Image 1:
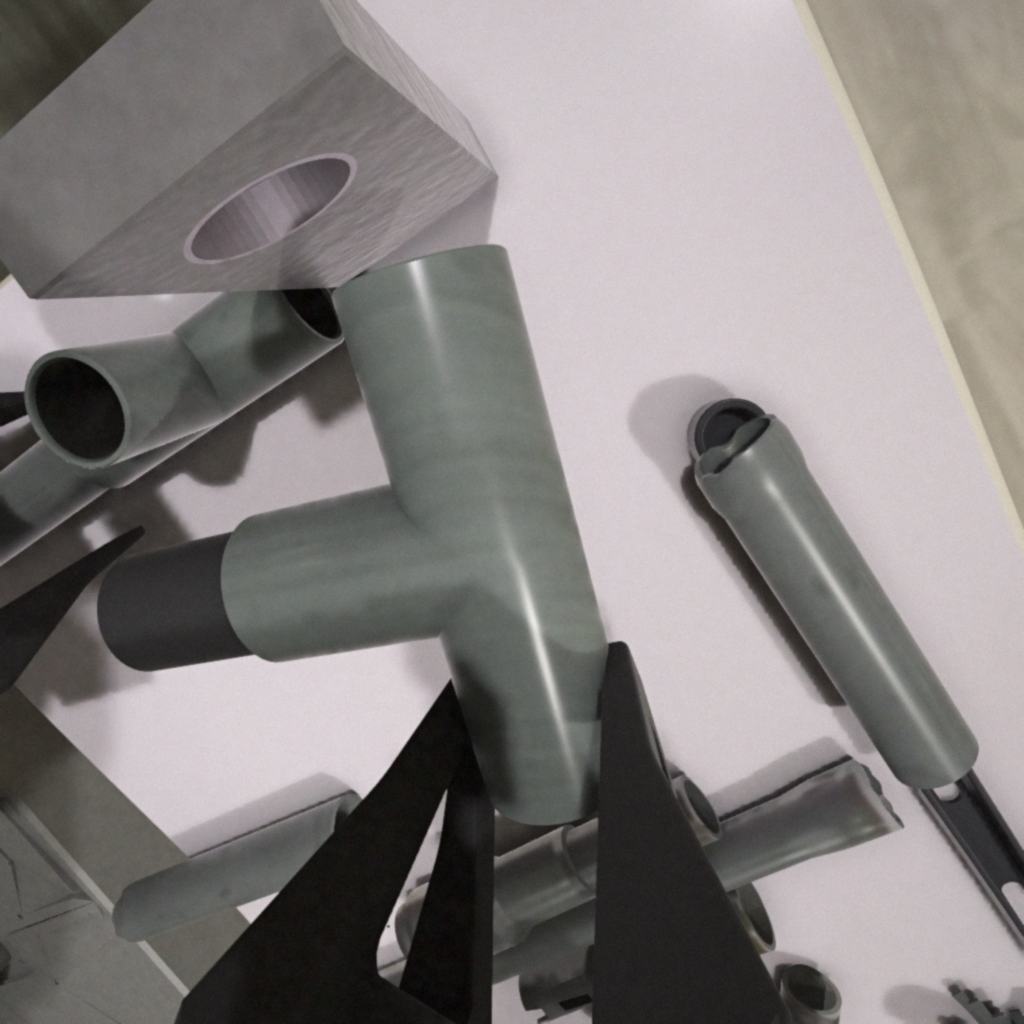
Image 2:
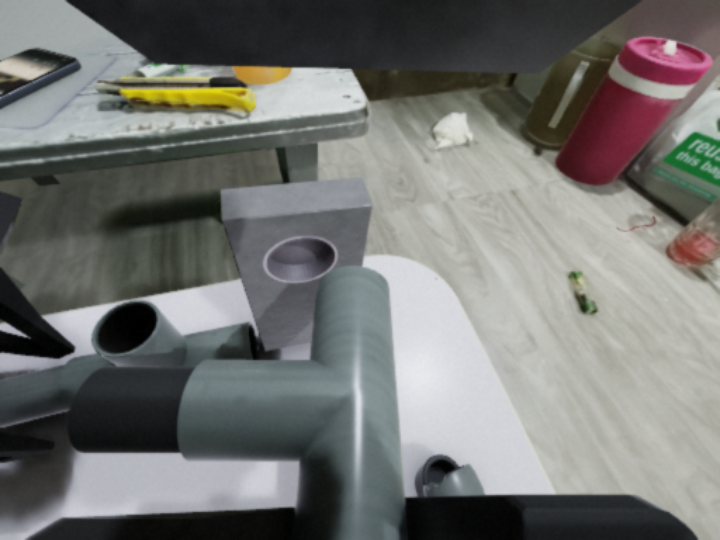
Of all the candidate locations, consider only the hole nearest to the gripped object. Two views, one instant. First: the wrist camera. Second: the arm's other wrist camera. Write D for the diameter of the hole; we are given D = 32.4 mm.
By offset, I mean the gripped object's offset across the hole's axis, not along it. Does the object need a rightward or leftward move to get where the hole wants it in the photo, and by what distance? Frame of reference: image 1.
Leftward, 16.8 mm

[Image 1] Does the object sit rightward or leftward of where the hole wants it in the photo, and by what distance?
Rightward, 16.8 mm

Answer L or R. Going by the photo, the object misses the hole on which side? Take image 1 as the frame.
R

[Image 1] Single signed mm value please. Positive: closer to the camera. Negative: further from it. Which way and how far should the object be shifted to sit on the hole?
-10.7

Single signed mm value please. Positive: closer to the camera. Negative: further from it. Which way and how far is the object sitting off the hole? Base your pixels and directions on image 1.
10.7

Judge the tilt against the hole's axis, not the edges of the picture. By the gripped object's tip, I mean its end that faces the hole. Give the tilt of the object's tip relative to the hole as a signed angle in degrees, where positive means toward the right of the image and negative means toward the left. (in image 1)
+15.1°
